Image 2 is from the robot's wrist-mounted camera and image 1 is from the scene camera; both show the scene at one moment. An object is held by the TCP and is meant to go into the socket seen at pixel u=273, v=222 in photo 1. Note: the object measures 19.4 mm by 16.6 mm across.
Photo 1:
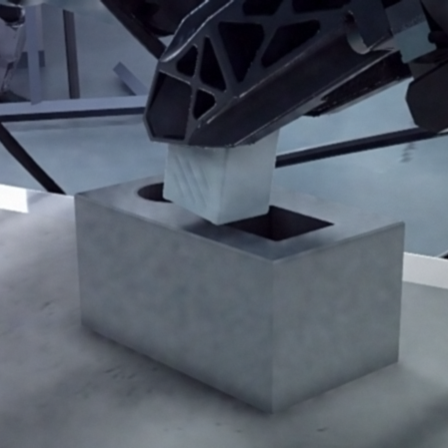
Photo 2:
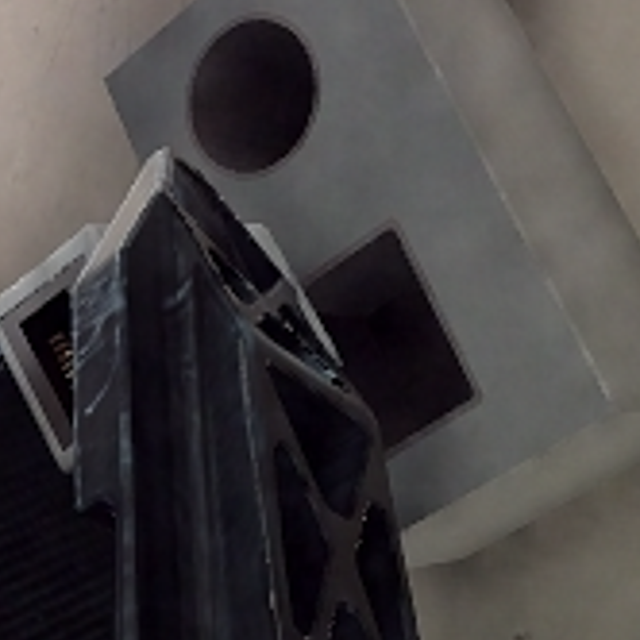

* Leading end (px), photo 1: (215, 206)
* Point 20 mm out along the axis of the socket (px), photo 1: (274, 138)
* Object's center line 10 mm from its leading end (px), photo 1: (220, 165)
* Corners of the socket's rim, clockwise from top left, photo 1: (211, 220), (270, 204), (336, 224), (276, 241)
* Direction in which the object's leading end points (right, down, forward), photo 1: [-0.12, 0.89, 0.44]
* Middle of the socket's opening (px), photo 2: (369, 350)
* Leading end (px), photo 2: (254, 328)
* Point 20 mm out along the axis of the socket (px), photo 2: (267, 345)
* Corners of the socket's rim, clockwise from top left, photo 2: (272, 309), (392, 225), (476, 395), (345, 475)
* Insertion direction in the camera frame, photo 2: [0.59, 0.09, 0.81]
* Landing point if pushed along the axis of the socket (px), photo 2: (274, 330)
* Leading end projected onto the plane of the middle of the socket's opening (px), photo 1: (215, 223)
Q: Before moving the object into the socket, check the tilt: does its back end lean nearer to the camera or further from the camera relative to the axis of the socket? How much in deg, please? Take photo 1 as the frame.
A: Nearer, 4°
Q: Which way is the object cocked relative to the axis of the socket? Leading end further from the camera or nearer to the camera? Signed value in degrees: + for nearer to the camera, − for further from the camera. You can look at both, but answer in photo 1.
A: -4
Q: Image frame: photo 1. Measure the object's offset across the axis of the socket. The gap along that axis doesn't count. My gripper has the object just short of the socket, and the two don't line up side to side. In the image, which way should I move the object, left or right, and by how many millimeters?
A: Right, 13.6 mm
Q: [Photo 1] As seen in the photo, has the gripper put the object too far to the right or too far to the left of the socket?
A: It has put it too far to the left.
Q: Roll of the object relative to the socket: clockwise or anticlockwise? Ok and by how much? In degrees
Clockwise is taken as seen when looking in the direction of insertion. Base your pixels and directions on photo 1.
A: Anticlockwise, 1°
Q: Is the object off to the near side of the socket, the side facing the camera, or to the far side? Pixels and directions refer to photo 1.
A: near
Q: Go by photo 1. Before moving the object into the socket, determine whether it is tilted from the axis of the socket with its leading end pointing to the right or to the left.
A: Left
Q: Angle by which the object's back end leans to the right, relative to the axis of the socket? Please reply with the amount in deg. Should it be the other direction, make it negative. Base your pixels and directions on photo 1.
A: 7
